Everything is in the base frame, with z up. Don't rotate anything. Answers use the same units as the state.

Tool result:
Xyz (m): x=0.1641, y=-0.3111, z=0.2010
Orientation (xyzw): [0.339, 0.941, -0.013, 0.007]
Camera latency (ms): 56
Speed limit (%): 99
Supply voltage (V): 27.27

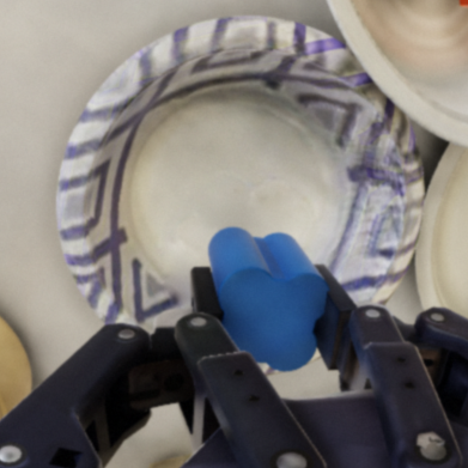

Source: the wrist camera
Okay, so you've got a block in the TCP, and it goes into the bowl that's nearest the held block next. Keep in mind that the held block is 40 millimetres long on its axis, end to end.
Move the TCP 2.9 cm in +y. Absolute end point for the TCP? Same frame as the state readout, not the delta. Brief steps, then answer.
Now at x=0.1641, y=-0.3111, z=0.2010
Move by x=0.0000, y=0.0290, z=0.0000
x: 0.1641 + 0.0000 = 0.1641
y: -0.3111 + 0.0290 = -0.2821
z: 0.2010 + 0.0000 = 0.2010
=> x=0.1641, y=-0.2821, z=0.2010
